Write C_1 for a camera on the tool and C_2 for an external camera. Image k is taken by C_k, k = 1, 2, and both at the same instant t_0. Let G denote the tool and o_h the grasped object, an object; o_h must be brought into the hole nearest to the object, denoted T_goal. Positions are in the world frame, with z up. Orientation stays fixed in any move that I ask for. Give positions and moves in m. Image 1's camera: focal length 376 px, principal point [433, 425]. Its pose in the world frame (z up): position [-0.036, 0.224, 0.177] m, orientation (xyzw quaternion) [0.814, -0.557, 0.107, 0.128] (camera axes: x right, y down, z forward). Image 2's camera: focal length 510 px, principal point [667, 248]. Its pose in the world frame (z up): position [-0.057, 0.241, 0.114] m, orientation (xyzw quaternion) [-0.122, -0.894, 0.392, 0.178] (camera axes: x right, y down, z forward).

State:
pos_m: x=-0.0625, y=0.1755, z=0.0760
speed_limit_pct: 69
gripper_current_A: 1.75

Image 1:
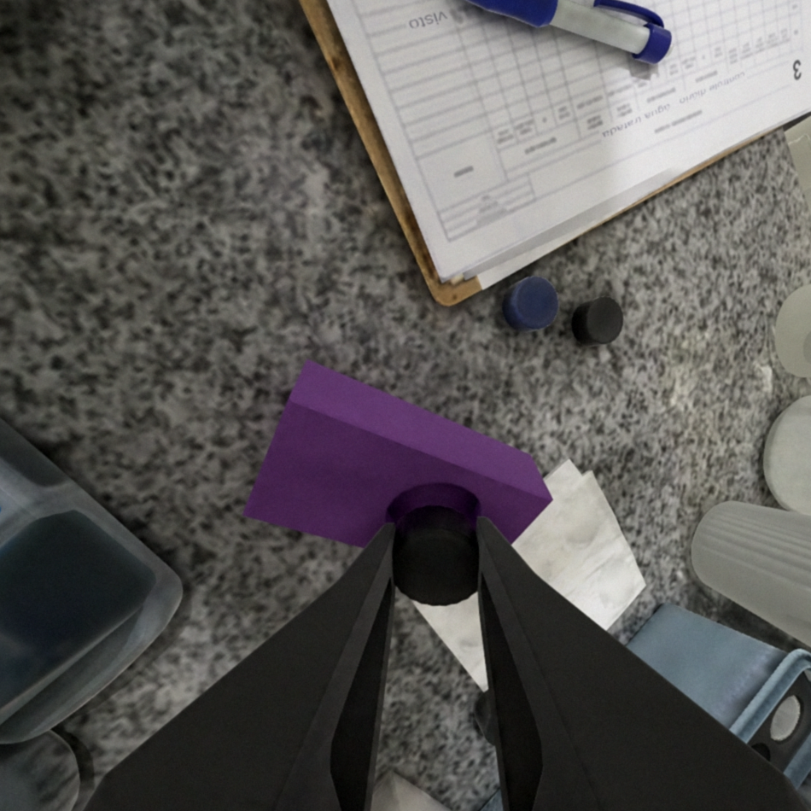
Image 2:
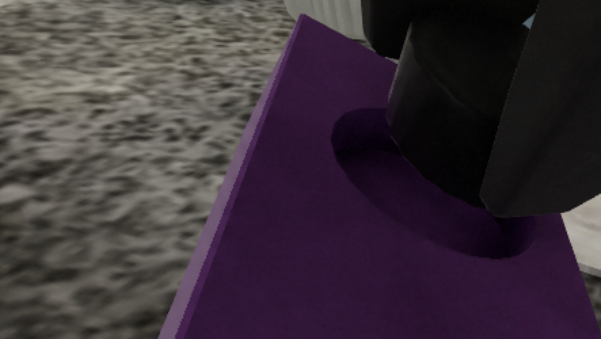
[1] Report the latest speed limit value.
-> 69%
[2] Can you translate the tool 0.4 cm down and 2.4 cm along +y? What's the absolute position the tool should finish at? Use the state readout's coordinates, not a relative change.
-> x=-0.0625, y=0.1995, z=0.0720
